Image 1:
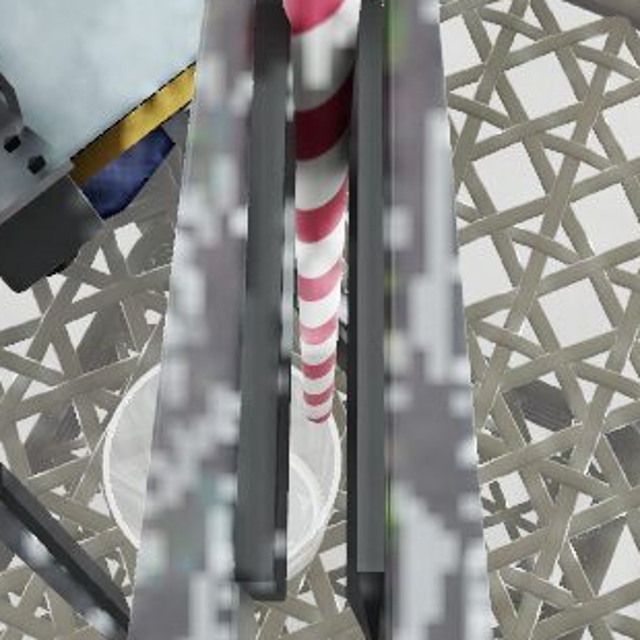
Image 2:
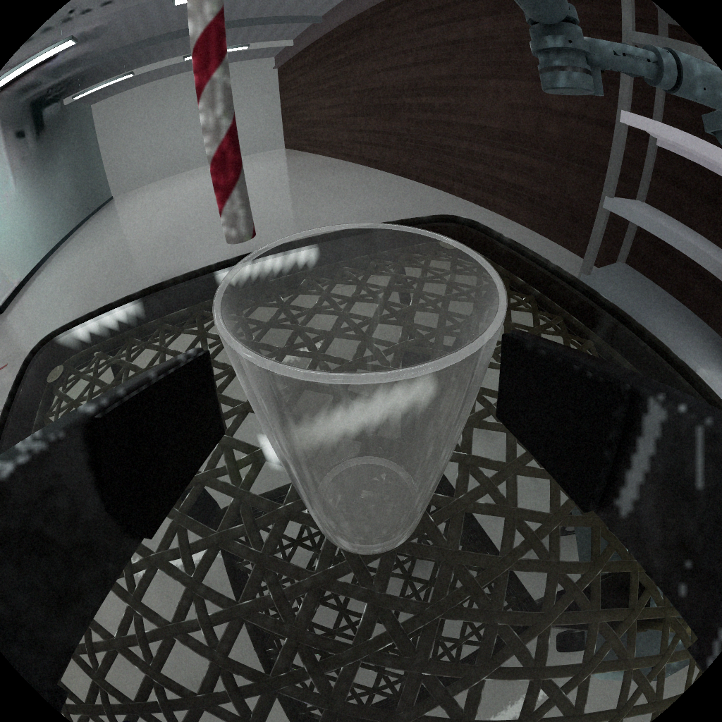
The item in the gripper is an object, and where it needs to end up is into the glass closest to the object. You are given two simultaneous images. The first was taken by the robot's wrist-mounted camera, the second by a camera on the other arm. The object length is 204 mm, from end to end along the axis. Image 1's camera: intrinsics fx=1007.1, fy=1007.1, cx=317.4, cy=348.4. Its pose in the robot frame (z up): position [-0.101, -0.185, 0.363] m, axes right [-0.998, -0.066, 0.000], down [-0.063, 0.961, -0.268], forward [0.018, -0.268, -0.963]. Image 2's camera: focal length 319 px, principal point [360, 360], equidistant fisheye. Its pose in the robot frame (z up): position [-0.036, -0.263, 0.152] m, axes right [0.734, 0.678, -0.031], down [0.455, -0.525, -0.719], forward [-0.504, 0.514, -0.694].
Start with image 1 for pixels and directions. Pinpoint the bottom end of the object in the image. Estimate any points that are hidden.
[318, 409]

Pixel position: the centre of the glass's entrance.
[221, 458]

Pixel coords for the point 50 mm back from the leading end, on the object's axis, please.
[318, 351]

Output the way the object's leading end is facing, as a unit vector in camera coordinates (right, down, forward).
[0.00, 0.28, 0.96]

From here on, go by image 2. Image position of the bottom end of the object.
[241, 237]

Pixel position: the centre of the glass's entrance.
[358, 270]

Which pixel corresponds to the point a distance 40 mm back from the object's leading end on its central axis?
[209, 53]

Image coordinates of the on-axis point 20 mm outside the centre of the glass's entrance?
[354, 168]

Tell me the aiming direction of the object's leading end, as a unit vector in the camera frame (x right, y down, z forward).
[0.04, 0.71, 0.70]

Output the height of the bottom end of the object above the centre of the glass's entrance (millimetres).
6 mm

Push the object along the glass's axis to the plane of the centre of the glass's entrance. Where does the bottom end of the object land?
[247, 264]

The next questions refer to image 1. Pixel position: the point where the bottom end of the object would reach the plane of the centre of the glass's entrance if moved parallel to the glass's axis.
[318, 415]

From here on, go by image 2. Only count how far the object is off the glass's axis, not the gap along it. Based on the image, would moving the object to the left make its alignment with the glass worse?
Yes

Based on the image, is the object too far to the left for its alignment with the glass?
Yes

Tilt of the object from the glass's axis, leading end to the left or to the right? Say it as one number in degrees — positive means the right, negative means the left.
1

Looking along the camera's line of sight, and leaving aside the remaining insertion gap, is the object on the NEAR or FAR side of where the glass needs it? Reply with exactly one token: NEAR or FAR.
FAR

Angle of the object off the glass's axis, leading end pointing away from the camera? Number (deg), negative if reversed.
0

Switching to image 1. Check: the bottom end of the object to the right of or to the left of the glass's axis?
right

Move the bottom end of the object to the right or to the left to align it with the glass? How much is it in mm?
left, 23 mm
